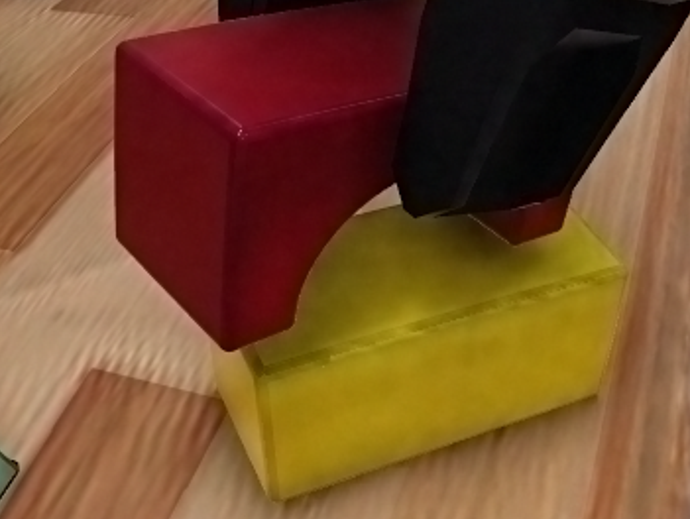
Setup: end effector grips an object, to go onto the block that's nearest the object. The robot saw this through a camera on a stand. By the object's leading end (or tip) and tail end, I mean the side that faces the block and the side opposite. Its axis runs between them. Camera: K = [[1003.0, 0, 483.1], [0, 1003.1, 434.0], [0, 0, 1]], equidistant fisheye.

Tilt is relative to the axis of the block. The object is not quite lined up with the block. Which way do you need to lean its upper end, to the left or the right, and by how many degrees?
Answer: To the left, 6.3°

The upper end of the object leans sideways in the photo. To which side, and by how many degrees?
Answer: Right, 6.3°

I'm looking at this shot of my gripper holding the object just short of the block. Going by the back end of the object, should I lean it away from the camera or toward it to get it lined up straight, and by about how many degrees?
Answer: Toward the camera, 5.6°

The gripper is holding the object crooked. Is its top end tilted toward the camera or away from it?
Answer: away

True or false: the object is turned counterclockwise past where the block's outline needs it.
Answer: True

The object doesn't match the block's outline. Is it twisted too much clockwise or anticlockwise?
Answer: anticlockwise

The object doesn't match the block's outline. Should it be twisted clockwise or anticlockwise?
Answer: clockwise

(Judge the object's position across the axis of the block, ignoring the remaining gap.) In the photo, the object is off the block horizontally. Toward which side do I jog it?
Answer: The right side

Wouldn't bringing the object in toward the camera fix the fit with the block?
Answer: No
